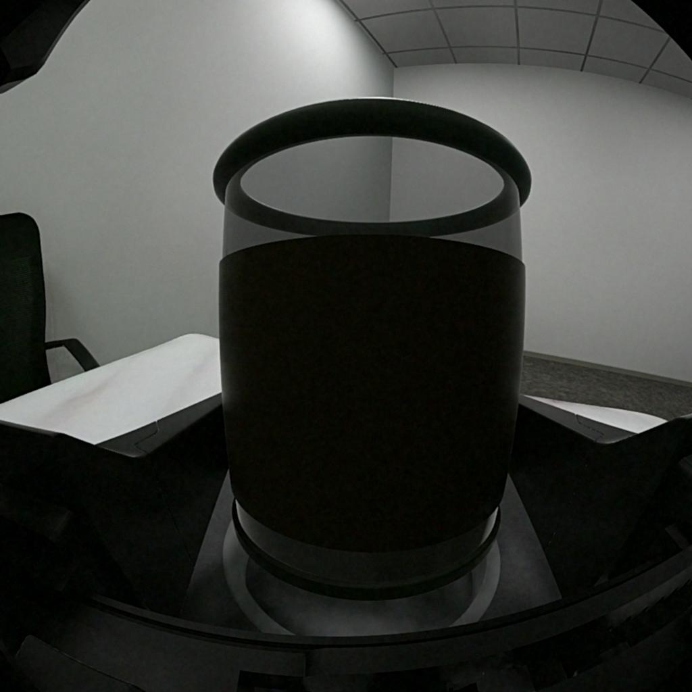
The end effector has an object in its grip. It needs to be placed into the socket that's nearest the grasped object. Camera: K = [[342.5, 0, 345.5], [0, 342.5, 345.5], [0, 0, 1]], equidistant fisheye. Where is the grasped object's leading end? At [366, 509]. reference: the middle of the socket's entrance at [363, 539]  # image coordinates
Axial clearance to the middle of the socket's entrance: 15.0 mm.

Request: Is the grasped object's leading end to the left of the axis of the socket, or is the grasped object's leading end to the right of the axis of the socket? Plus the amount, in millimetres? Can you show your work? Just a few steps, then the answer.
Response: Leading end at [366, 509], socket at [363, 539]
Gap along the axis ≈ 15.0 mm
Pushed straight in, it lands at [363, 538]
Its miss has a component of 0.6 px to the left
Scale that way ≈ 2.9 px/mm
Offset = 0.6 / 2.9 = 0.2 mm
=> Left, 0.2 mm
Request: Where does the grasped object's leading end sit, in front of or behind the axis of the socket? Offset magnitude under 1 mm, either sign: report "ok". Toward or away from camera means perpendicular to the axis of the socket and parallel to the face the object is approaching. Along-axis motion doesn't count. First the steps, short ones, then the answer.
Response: Leading end at [366, 509], socket at [363, 539]
Gap along the axis ≈ 15.0 mm
Pushed straight in, it lands at [363, 538]
Its miss has a component of 0.6 px away from the viewer
Scale that way ≈ 2.09 px/mm
Offset = 0.6 / 2.09 = 0.3 mm
=> ok
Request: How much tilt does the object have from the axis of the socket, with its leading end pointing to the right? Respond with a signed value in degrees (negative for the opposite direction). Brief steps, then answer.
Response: Leading end at [366, 509]
50 mm back along its center line: [371, 353]
If it were straight, that would be at [379, 363]
The difference has a component of 9.6 px to the left
At about 3.73 px/mm, that's 9.6 / 3.73 = 2.6 mm
Its tail end leans asin(2.6 / 50) = 3° that way, so its leading end points to the right
=> 3
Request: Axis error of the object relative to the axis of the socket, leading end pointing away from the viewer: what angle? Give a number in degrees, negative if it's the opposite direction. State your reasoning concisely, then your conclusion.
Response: If it were straight, the object would be seen about 46° from end-on
It's seen about 59° from end-on
Its tail end leans 59 - 46 = 13° away from the viewer, so its leading end points toward the viewer
=> -13
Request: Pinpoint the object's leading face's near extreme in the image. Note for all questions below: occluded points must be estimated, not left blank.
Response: [353, 601]
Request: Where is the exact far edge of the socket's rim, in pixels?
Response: [371, 467]
